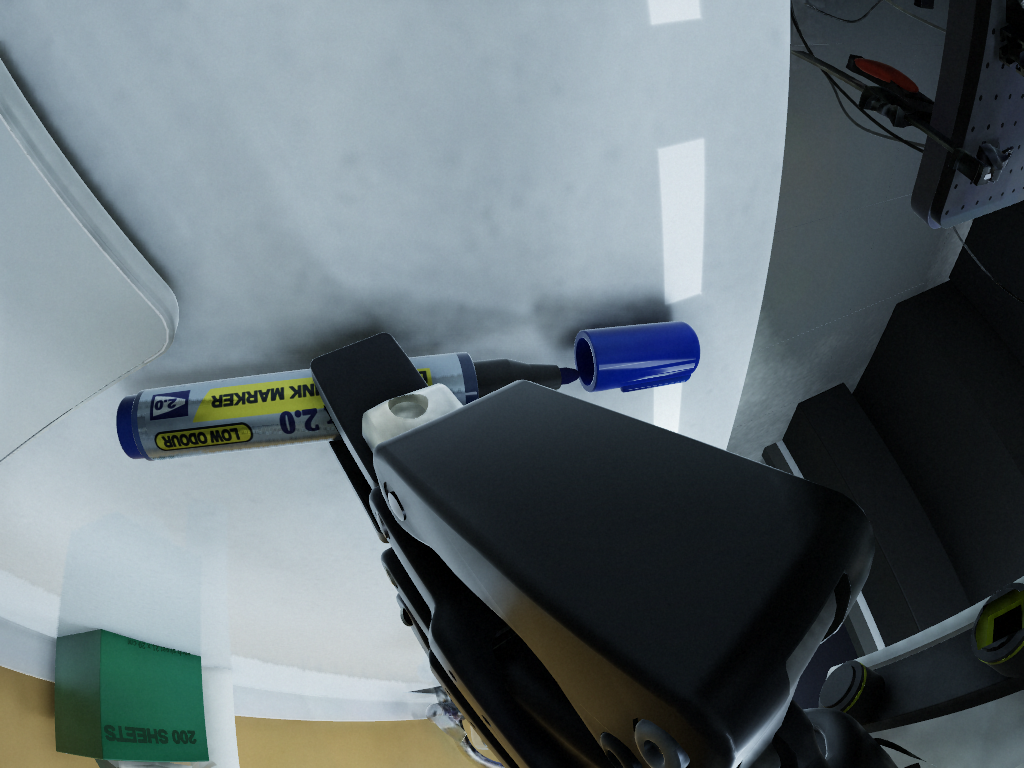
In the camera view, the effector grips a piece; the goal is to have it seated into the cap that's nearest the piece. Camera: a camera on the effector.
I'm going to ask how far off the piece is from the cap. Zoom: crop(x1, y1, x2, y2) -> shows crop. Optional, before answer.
crop(490, 310, 640, 460)
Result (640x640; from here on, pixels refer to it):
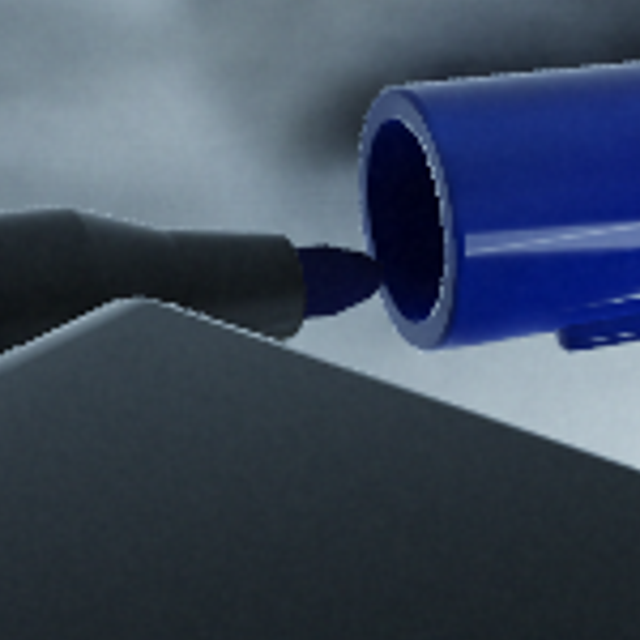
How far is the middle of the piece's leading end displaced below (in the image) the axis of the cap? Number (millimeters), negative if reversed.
3.2
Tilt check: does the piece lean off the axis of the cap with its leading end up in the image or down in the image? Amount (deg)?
1° down
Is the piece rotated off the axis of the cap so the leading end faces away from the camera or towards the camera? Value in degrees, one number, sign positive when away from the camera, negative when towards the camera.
5
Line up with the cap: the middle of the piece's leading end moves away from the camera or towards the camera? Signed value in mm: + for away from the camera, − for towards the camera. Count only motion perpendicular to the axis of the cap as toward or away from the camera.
1.9
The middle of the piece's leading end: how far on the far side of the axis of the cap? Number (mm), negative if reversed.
-1.9
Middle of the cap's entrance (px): (404,220)
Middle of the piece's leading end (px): (383,273)
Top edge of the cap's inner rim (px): (389,118)
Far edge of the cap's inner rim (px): (370,226)
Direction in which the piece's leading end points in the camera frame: [0.95, -0.11, 0.29]
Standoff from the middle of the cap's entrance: 2.7 mm
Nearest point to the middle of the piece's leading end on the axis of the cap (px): (366,225)
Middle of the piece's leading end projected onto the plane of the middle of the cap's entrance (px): (421,268)
